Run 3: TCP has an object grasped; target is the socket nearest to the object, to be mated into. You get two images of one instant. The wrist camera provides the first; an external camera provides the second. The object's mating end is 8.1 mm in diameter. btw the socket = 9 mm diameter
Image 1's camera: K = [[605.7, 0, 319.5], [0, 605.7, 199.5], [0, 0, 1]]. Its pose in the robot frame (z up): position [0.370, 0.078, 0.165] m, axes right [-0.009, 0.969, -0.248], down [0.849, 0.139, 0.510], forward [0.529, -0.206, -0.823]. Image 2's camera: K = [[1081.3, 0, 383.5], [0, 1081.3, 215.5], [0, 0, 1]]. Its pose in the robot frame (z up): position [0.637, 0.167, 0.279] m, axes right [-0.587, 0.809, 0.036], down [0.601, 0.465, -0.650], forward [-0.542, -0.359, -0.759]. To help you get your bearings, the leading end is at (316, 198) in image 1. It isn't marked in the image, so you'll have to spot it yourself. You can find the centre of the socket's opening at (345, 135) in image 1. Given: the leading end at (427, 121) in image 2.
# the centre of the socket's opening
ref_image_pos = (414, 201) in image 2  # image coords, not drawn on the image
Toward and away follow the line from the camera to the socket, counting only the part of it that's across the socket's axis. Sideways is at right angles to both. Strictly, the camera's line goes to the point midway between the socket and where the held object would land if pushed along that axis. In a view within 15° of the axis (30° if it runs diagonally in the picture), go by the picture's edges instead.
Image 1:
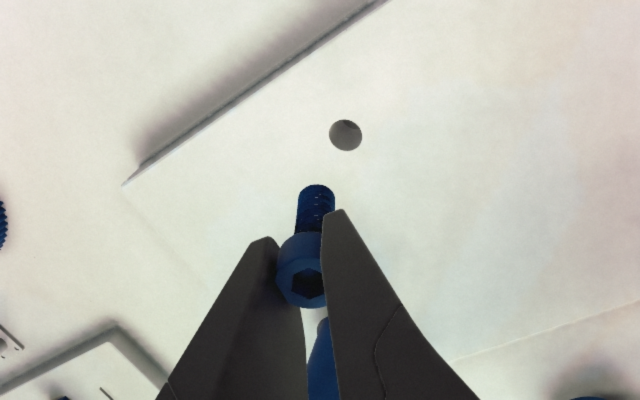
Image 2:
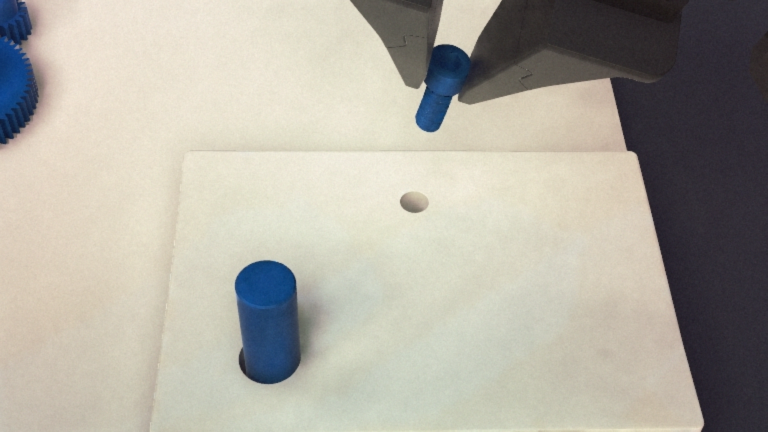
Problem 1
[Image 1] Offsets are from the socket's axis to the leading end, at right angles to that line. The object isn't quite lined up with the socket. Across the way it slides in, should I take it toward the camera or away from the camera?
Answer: away
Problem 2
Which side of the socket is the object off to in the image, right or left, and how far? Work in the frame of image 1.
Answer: Right, 0.6 mm
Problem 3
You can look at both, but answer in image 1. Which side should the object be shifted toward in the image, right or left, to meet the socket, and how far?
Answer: Left, 0.6 mm
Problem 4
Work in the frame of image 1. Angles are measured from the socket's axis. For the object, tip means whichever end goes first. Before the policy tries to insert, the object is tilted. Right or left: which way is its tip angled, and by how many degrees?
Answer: Left, 11 degrees
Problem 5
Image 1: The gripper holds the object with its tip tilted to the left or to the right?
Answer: The tip is tilted to the left.
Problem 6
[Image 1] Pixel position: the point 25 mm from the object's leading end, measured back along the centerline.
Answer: (309, 272)
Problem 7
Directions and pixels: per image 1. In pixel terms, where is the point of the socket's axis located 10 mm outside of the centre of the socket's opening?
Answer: (337, 152)
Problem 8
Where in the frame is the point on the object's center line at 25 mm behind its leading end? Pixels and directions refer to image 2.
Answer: (447, 67)
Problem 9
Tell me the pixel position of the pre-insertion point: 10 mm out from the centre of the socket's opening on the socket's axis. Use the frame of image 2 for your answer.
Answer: (416, 180)
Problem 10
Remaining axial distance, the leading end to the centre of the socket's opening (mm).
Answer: 35.3 mm
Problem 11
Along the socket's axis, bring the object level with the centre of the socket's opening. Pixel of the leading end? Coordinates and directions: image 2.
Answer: (420, 200)
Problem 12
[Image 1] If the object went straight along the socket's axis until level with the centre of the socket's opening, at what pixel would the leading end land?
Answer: (350, 131)
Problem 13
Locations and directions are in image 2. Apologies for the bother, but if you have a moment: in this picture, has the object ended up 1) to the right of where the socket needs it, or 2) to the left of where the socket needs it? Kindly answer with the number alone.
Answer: 1
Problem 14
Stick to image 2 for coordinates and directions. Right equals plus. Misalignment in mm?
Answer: 1.8 mm
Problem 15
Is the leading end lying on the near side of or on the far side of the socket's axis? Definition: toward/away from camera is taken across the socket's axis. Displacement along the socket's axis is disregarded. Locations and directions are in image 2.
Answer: far side
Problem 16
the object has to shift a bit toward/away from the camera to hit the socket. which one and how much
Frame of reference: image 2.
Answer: toward, 0.6 mm
